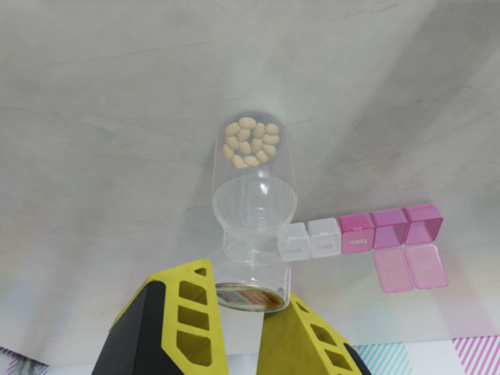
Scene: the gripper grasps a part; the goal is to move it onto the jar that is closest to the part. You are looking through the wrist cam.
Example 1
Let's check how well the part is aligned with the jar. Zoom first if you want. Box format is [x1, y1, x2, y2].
[160, 180, 310, 330]
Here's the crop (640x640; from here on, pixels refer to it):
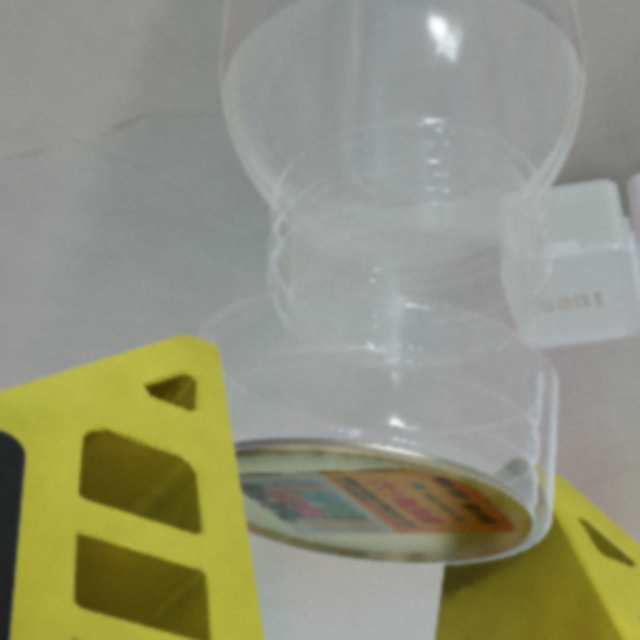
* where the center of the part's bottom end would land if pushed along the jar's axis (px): [373, 250]
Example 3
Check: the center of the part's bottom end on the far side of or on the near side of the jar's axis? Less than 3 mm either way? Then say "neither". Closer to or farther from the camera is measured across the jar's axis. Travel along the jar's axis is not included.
near side
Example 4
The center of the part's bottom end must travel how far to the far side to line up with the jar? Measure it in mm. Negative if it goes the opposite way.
11.6
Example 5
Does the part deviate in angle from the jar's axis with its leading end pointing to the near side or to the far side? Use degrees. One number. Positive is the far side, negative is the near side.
-6
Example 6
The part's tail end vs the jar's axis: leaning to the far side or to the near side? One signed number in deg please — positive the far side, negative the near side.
6
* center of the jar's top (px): [412, 302]
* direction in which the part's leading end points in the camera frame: [0.12, -0.80, 0.59]
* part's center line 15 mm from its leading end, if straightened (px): [379, 505]
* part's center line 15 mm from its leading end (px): [358, 510]
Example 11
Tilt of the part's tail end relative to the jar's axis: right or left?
left
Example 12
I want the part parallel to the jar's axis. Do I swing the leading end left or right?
left
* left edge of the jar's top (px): [274, 307]
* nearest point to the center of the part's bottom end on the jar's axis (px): [417, 417]
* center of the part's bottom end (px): [376, 368]
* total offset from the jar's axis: 12.4 mm
